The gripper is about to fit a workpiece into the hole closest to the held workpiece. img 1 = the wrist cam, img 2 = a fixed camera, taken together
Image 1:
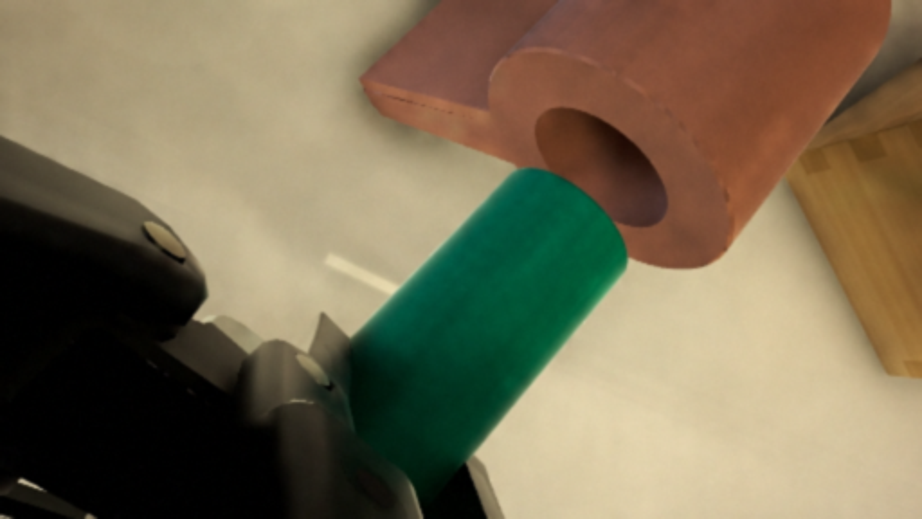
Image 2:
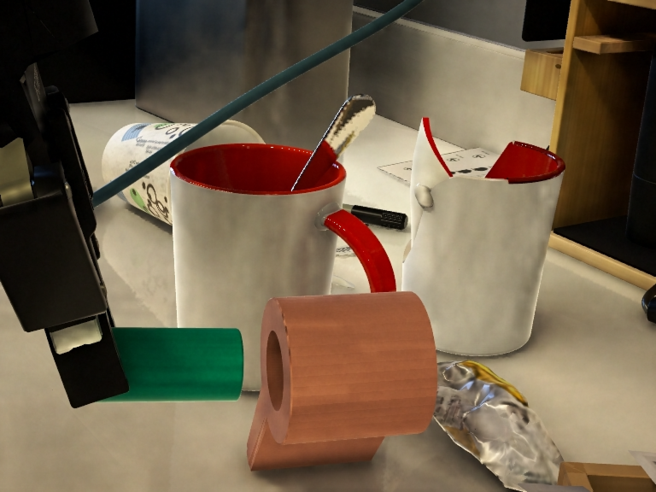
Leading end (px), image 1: [566, 223]
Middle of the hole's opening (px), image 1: [598, 170]
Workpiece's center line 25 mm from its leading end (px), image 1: [481, 317]
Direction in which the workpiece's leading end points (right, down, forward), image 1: [0.65, -0.68, 0.33]
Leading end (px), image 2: [238, 364]
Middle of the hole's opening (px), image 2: [274, 370]
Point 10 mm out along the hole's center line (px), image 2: [249, 372]
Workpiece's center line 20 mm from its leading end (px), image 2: [186, 364]
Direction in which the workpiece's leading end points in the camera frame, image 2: [0.97, 0.03, 0.24]
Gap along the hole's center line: 14.9 mm
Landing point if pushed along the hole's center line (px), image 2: [275, 362]
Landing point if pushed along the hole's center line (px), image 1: [612, 169]
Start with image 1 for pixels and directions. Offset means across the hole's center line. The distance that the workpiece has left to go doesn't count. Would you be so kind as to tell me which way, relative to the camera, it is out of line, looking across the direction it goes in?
Toward the camera
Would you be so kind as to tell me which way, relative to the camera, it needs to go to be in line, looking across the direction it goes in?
Away from the camera
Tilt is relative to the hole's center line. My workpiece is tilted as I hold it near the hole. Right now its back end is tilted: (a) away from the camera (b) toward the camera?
b
